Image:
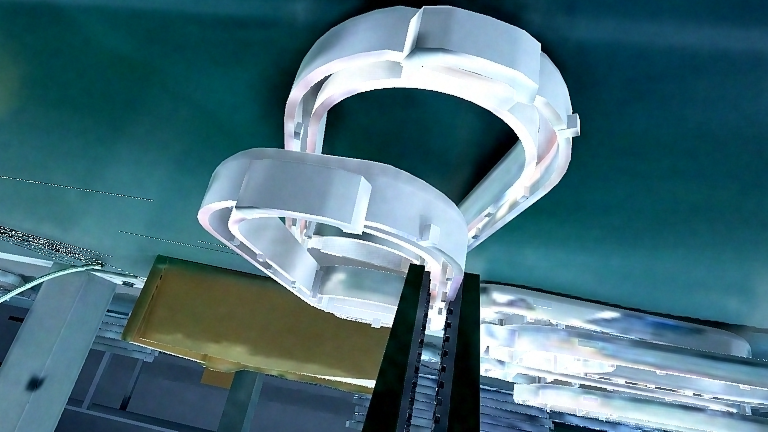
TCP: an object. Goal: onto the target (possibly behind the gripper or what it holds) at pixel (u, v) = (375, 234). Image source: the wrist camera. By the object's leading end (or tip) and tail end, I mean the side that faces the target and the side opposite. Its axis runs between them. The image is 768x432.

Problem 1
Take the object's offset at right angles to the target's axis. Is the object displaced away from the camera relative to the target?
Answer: Yes
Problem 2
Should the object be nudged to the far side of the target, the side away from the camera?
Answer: No
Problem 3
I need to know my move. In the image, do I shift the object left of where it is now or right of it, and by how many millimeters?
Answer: Right of it, 0.9 mm
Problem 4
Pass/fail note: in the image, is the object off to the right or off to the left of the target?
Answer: Off to the left
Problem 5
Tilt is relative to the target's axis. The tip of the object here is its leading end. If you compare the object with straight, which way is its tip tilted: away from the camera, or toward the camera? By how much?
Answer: Toward the camera, 4 degrees
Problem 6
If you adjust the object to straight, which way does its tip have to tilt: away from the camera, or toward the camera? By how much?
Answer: Away from the camera, 4 degrees
